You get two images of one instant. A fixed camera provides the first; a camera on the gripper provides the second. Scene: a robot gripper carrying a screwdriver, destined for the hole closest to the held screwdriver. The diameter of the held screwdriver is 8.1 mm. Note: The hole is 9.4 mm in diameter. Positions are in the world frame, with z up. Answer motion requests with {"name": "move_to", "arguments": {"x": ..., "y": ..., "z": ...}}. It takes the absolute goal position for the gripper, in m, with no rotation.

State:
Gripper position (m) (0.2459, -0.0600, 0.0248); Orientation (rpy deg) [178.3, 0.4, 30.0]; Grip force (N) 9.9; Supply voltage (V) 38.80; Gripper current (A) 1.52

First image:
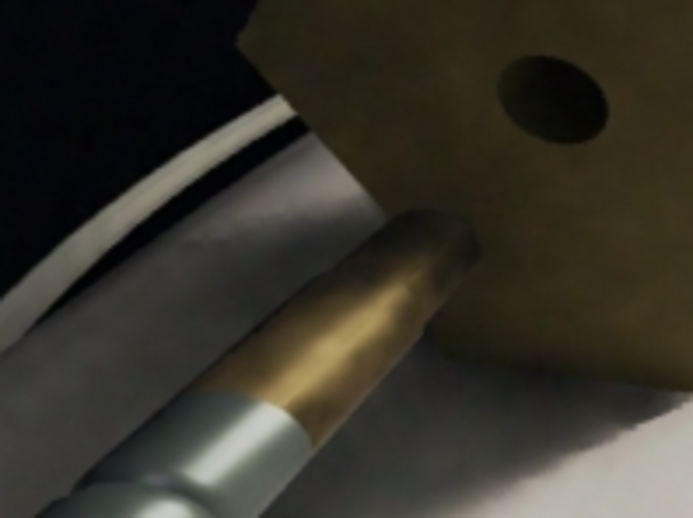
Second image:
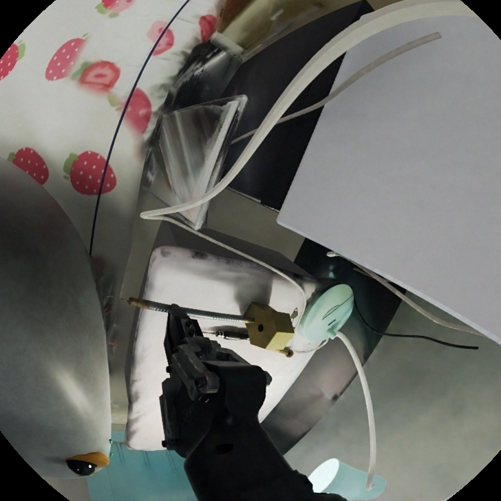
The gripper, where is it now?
(0.2459, -0.0600, 0.0248)
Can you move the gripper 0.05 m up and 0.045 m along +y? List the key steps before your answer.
Now at (0.2459, -0.0600, 0.0248)
Move by (0.0000, 0.0450, 0.0500)
x: 0.2459 + 0.0000 = 0.2459
y: -0.0600 + 0.0450 = -0.0150
z: 0.0248 + 0.0500 = 0.0748
Answer: {"name": "move_to", "arguments": {"x": 0.2459, "y": -0.0150, "z": 0.0748}}
